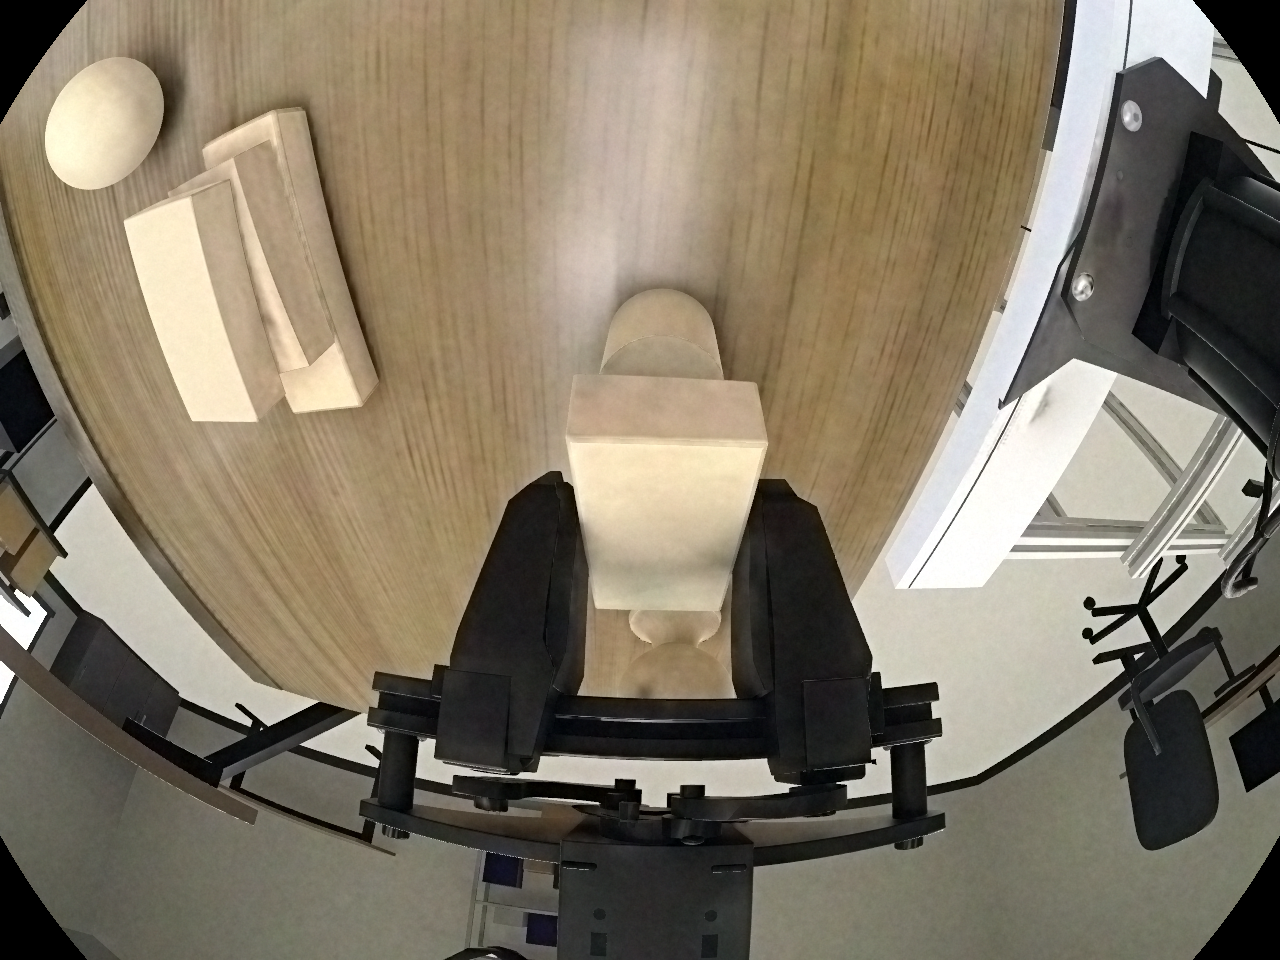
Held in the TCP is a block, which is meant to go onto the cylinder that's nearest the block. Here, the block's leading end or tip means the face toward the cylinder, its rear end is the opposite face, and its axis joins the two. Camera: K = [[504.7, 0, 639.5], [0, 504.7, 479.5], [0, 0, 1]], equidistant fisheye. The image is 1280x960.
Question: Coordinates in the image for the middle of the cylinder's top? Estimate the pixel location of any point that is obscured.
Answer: (660, 394)

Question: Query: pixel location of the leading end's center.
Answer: (662, 488)

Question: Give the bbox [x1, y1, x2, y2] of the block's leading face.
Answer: [573, 373, 758, 561]

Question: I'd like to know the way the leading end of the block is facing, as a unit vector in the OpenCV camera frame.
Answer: [0.03, -0.79, 0.62]

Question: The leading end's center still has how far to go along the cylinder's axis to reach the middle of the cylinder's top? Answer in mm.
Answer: 20 mm

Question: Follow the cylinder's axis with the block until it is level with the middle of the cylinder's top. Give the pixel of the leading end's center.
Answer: (662, 431)

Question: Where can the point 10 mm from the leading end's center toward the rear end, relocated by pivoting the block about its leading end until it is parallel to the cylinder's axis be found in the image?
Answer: (662, 523)

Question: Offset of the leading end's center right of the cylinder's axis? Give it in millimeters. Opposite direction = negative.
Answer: 0

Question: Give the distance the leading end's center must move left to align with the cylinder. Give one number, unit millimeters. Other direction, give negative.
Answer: 0

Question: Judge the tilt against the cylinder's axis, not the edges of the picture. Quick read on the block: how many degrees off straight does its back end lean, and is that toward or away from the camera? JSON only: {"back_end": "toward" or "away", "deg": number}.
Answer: {"back_end": "away", "deg": 10}

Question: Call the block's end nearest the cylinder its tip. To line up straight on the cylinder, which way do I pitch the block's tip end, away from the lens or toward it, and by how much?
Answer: Away from the lens, 10°

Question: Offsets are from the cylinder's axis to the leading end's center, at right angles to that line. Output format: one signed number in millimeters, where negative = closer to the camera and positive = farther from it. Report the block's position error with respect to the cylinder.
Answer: 10

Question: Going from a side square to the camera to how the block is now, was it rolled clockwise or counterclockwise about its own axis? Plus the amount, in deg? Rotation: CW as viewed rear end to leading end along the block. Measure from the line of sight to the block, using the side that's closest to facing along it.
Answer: Clockwise, 1 deg
